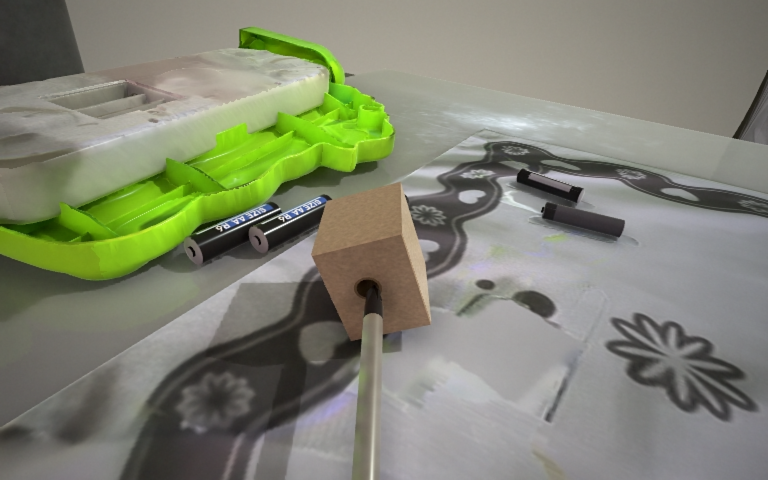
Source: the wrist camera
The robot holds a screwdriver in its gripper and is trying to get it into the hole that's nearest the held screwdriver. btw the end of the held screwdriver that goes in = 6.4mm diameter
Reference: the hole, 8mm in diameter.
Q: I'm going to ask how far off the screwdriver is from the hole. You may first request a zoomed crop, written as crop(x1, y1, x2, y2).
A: crop(340, 260, 440, 360)
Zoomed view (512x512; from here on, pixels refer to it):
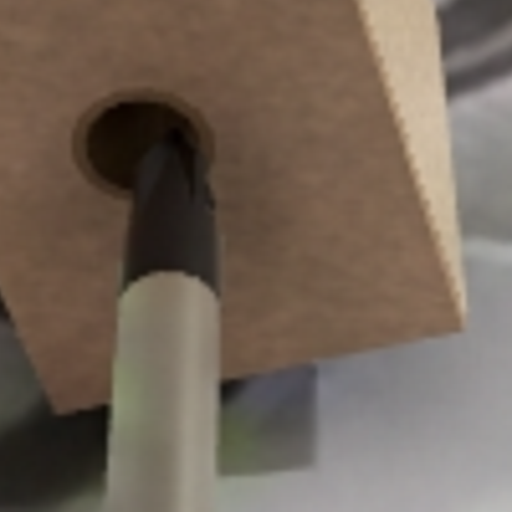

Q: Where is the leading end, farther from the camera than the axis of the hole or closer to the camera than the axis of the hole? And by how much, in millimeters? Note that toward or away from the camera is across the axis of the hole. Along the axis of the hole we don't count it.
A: closer, 1.7 mm
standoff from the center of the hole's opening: 0.7 mm
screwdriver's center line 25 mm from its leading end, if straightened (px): (160, 403)

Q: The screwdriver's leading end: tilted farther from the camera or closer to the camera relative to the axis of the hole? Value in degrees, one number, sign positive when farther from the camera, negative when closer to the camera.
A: 0

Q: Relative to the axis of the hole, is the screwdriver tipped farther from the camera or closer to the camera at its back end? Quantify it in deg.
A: 0°
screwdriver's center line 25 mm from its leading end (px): (164, 405)
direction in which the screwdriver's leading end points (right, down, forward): [0.01, -0.53, 0.85]
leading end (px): (177, 136)
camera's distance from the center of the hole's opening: 15.4 cm
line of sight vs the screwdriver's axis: 38°
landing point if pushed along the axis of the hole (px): (177, 129)
